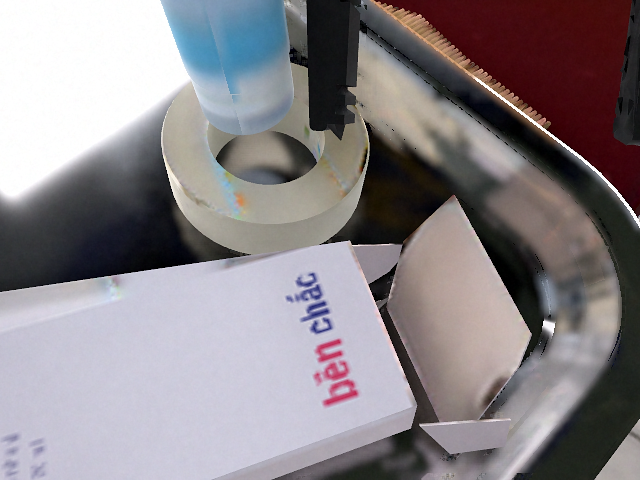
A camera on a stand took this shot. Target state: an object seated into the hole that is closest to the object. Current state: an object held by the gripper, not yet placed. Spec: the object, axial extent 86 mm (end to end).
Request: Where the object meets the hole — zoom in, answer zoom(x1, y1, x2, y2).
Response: zoom(120, 0, 410, 290)
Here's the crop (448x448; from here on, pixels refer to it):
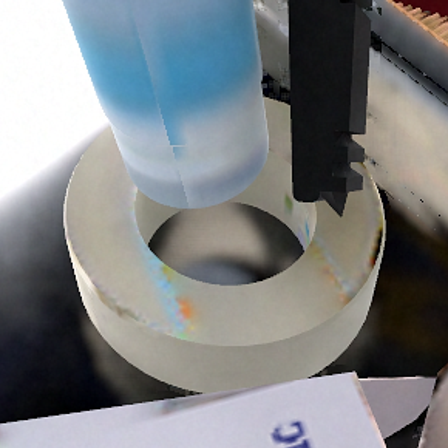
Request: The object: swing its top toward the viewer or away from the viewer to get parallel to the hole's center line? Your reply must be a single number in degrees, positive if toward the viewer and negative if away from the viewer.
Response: -2
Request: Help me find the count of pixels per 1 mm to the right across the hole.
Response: 6.6
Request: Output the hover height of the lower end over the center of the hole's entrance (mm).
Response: 7.2 mm
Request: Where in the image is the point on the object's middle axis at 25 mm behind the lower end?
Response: (166, 25)
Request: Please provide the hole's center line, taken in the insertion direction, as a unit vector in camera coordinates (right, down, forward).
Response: [-0.06, 0.45, 0.89]
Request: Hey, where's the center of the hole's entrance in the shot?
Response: (226, 209)
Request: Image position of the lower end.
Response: (196, 148)
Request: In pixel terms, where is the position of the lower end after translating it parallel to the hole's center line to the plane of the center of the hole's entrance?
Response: (198, 179)
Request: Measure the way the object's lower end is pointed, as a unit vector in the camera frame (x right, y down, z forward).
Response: [0.05, 0.41, 0.91]
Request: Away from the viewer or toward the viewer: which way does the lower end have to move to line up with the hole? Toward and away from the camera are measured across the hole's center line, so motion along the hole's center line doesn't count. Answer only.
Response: toward
